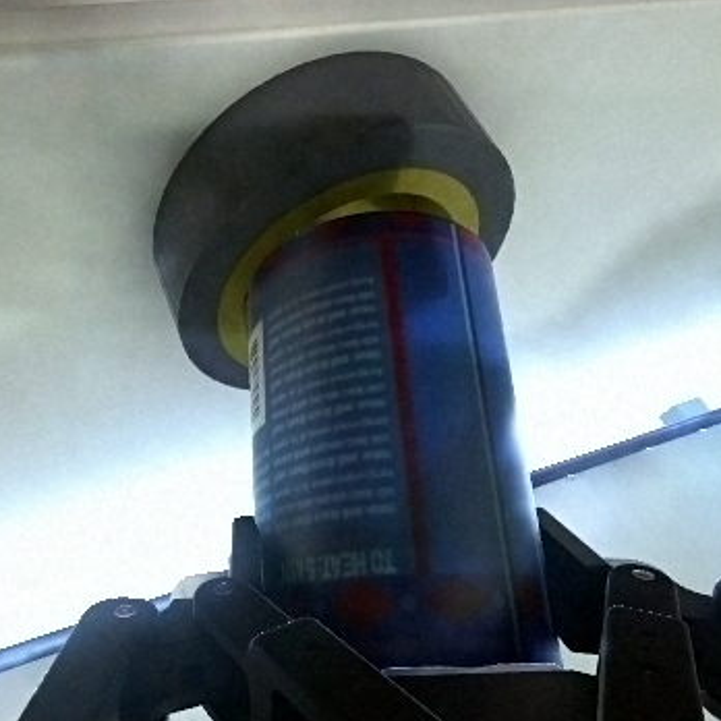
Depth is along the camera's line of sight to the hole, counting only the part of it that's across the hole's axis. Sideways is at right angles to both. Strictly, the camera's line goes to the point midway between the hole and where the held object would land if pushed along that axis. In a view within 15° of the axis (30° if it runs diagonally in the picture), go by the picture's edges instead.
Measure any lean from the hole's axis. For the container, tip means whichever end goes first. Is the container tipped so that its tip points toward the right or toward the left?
Its tip points toward the right.

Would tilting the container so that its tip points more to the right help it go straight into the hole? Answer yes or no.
no

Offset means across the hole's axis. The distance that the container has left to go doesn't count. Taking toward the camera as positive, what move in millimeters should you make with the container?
-16 mm

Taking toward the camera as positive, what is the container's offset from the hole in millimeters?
16 mm
